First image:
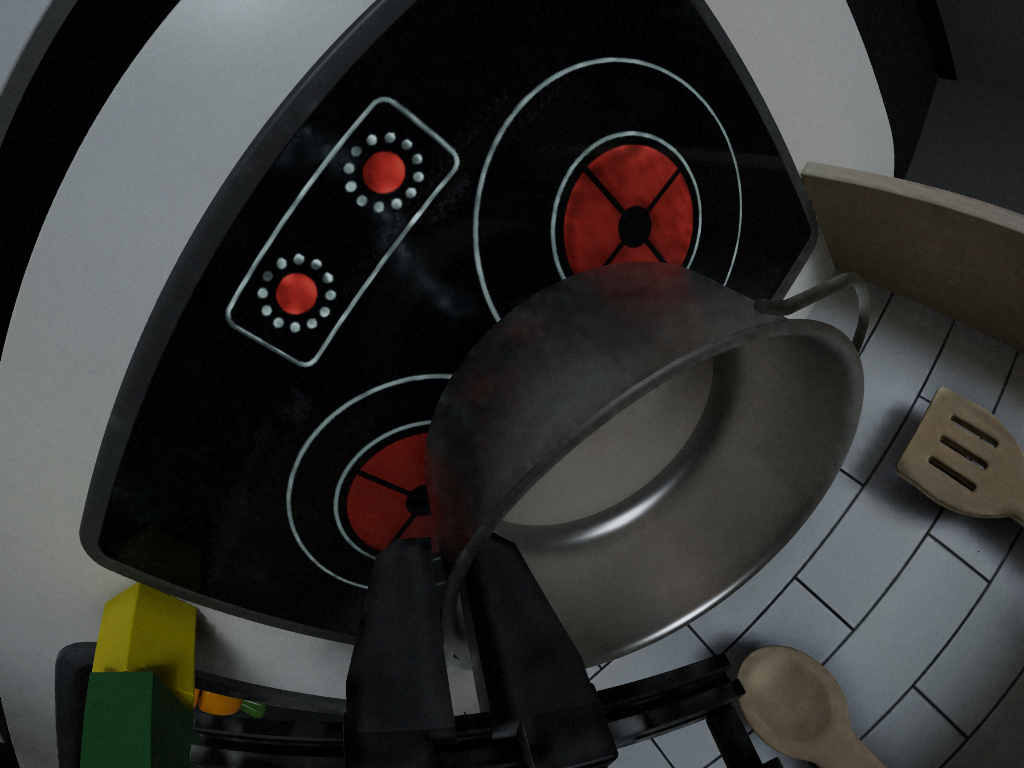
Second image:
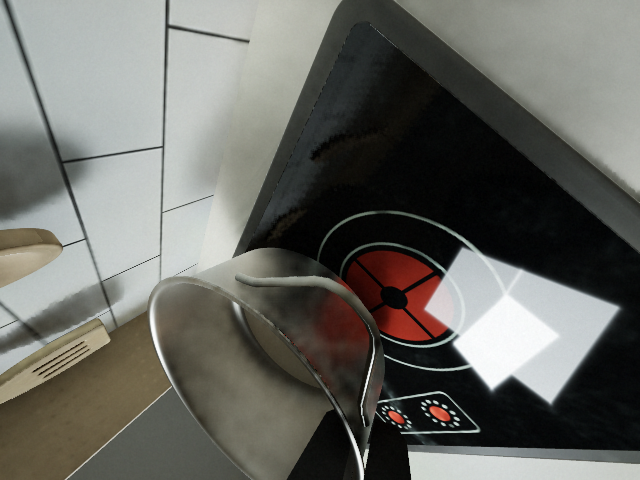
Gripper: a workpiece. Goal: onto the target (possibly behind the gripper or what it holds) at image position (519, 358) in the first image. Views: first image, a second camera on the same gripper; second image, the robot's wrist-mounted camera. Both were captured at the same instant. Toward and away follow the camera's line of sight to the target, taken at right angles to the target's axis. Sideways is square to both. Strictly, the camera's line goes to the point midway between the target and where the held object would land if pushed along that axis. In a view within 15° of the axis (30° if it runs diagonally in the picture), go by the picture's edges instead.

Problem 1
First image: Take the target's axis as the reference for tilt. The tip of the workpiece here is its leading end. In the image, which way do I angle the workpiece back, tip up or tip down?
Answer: Tip down
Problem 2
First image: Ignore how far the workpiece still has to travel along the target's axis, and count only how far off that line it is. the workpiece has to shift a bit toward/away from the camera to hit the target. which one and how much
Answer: toward, 25.3 mm
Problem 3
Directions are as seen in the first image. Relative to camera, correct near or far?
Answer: Near
